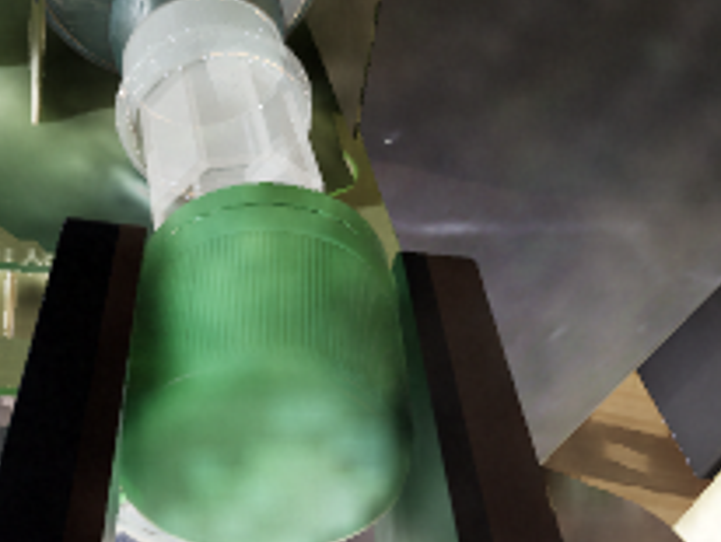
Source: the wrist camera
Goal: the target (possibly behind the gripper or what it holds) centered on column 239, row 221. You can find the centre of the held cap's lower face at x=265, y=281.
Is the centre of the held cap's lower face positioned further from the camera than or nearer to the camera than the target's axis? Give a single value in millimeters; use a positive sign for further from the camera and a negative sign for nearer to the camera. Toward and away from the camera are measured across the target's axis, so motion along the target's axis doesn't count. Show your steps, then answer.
Leading end at x=265, y=281, target at x=239, y=221
Gap along the axis ≈ 14.4 mm
Pushed straight on, it lands at x=243, y=188
Its miss has a component of 31.4 px nearer to the camera
Scale that way ≈ 6.64 px/mm
Offset = 31.4 / 6.64 = 4.7 mm
Final answer: -4.7

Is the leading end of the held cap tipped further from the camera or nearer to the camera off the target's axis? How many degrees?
6° further

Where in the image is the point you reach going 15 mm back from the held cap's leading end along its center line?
x=264, y=398

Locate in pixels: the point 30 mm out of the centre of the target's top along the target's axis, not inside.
x=289, y=444

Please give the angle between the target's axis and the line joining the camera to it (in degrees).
43
